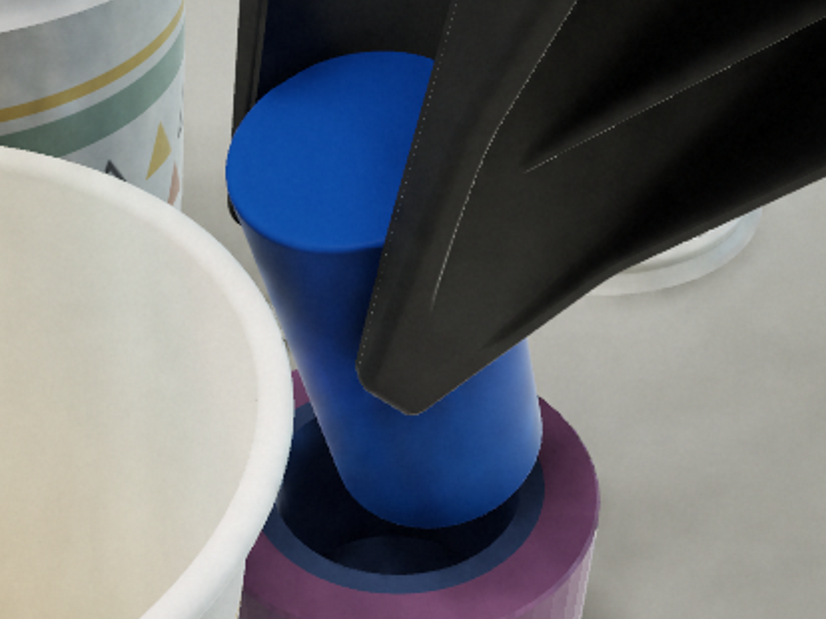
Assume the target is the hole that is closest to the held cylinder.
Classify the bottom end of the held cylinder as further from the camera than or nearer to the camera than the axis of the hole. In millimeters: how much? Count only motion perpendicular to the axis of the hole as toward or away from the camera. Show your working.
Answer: Lower end at [437, 438], hole at [397, 479]
Gap along the axis ≈ 5.6 mm
Pushed straight in, it lands at [436, 466]
Its miss has a component of 15.6 px further from the camera
Scale that way ≈ 4.91 px/mm
Offset = 15.6 / 4.91 = 3.2 mm
So: 3.2 mm further
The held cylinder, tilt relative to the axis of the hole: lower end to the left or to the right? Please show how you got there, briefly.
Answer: Lower end at [437, 438]
50 mm back along its center line: [372, 199]
If it were straight, that would be at [456, 130]
The difference has a component of 79.7 px to the left
At about 8.65 px/mm, that's 79.7 / 8.65 = 9.2 mm
Its top leans asin(9.2 / 50) = 11° that way, so its lower end points to the right
So: Right
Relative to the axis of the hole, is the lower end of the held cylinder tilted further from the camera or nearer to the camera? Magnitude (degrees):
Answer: 14° further
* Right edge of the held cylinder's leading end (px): [543, 432]
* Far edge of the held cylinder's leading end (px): [436, 353]
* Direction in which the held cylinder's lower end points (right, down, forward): [0.17, 0.53, 0.83]
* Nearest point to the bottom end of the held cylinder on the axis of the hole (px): [398, 451]
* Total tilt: 17°
